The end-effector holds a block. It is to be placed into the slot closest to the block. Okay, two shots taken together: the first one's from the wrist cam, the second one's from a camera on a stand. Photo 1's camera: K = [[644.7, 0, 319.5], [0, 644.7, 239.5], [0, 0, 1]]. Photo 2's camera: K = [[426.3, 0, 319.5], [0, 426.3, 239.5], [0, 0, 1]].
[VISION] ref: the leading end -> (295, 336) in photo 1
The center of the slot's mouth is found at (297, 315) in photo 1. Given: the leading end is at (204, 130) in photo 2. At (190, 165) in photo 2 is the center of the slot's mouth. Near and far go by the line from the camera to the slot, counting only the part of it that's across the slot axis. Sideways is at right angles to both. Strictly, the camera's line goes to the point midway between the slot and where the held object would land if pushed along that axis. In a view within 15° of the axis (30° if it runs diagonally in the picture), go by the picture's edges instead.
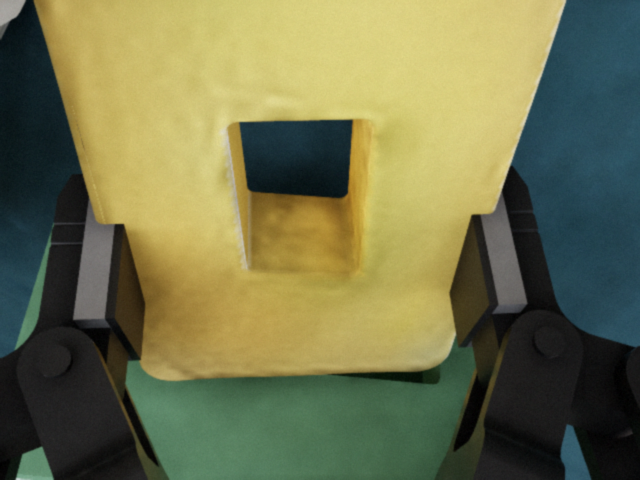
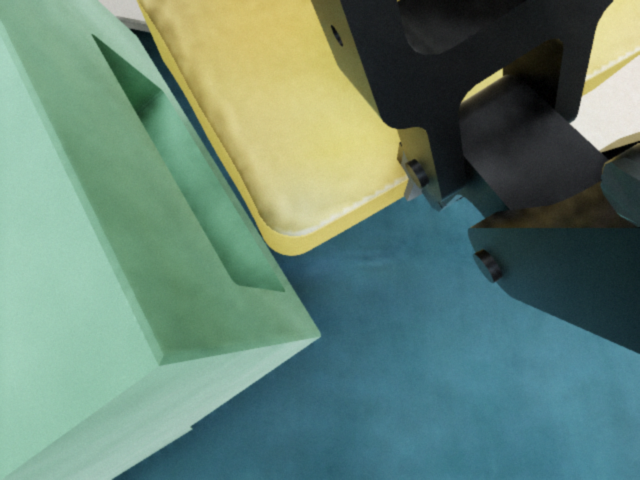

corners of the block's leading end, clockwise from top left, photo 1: (169, 301), (414, 293), (432, 373), (160, 385)
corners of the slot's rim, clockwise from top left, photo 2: (89, 31), (163, 91), (286, 292), (234, 284)
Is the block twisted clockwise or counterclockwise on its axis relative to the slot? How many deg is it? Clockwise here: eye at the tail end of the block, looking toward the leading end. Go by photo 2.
counterclockwise, 10°
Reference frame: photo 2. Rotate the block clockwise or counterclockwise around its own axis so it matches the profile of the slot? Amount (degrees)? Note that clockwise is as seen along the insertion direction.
clockwise, 10°
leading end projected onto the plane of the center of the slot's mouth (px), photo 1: (297, 347)
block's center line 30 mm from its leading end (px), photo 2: (313, 78)
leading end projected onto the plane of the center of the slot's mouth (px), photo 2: (172, 156)
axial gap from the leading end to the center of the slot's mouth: 10 mm
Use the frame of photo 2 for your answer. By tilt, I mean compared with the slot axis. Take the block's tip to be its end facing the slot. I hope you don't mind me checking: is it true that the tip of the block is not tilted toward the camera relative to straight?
No
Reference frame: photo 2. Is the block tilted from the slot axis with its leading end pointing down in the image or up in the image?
up
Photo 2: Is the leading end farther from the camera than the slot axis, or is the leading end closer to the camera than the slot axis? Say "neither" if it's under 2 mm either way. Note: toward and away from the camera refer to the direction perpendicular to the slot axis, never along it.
closer
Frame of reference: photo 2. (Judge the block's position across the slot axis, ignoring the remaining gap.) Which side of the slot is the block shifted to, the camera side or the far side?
The camera side, 8 mm.
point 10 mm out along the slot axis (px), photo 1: (296, 303)
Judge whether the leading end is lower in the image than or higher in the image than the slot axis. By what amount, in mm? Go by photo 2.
higher, 4 mm
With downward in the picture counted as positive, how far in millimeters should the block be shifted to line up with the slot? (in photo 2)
+4 mm
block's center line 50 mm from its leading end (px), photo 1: (298, 188)
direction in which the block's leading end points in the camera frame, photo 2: [-0.86, 0.48, -0.18]
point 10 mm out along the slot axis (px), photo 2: (220, 142)
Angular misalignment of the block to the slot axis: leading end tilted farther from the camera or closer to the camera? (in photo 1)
closer
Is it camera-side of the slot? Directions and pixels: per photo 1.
Yes.
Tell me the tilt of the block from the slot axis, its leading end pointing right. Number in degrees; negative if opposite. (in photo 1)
-6
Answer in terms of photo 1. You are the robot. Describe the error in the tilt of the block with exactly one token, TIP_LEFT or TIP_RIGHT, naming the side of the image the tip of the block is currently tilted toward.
TIP_LEFT
